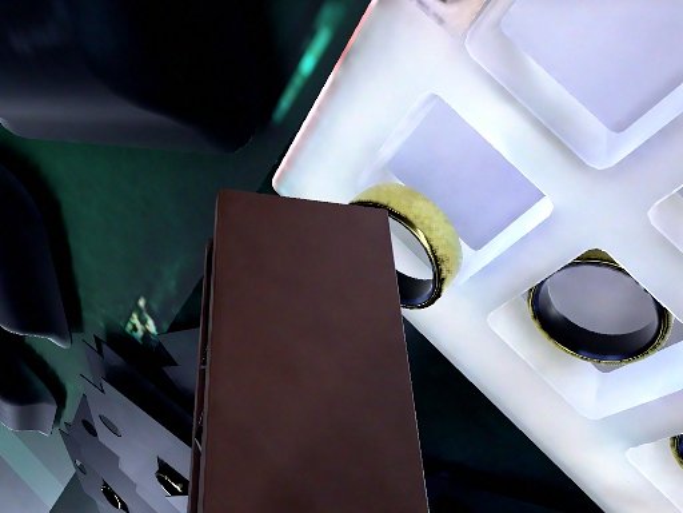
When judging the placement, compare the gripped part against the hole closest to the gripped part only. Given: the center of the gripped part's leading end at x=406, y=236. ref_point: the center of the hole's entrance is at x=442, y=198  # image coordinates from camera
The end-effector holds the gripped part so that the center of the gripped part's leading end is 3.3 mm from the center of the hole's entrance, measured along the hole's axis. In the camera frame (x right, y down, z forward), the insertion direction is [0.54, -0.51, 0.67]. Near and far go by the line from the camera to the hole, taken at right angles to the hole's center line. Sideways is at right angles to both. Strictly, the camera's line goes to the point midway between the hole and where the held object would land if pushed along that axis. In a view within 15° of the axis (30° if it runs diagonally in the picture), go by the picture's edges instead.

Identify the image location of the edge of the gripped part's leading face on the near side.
x=438, y=203
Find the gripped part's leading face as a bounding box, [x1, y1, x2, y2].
[356, 180, 464, 287]
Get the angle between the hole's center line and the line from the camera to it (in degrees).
36°
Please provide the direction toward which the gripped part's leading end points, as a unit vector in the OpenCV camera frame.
[0.61, -0.57, 0.55]
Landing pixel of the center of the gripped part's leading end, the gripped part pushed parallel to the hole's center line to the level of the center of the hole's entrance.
x=414, y=228
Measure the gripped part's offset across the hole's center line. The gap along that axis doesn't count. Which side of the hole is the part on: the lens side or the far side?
the far side
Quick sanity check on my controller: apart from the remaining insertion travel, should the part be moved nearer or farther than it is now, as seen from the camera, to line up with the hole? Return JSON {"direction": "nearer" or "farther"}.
{"direction": "nearer"}
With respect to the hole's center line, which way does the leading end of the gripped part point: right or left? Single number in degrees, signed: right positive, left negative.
1
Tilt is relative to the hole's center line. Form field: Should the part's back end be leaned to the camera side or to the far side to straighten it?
The back end should be leaned 9° to the camera side.
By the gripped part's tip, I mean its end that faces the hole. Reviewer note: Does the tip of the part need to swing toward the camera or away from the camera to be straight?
The tip needs to swing 9° away from the camera.
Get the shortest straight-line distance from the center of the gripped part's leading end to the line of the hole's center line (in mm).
9.2 mm
